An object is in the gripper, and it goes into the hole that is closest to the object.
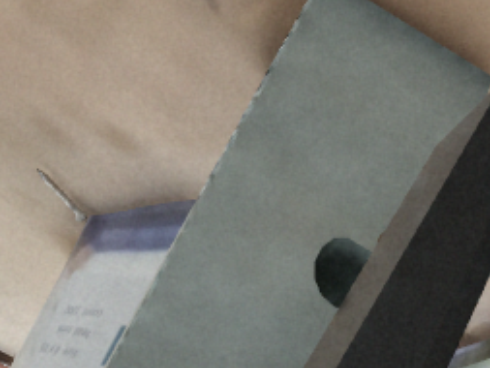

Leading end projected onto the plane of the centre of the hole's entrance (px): (365, 266)
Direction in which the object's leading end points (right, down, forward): [-0.15, 0.02, 0.99]
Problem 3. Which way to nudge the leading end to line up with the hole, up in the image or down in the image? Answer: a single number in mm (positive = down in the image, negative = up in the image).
1.6
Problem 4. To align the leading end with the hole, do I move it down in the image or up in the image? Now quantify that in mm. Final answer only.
1.6 mm down
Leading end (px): (391, 246)
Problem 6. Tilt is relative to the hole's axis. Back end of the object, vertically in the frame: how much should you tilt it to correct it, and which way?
15°, up
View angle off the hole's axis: 25°
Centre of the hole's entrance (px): (347, 273)
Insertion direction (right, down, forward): [-0.33, 0.26, 0.91]
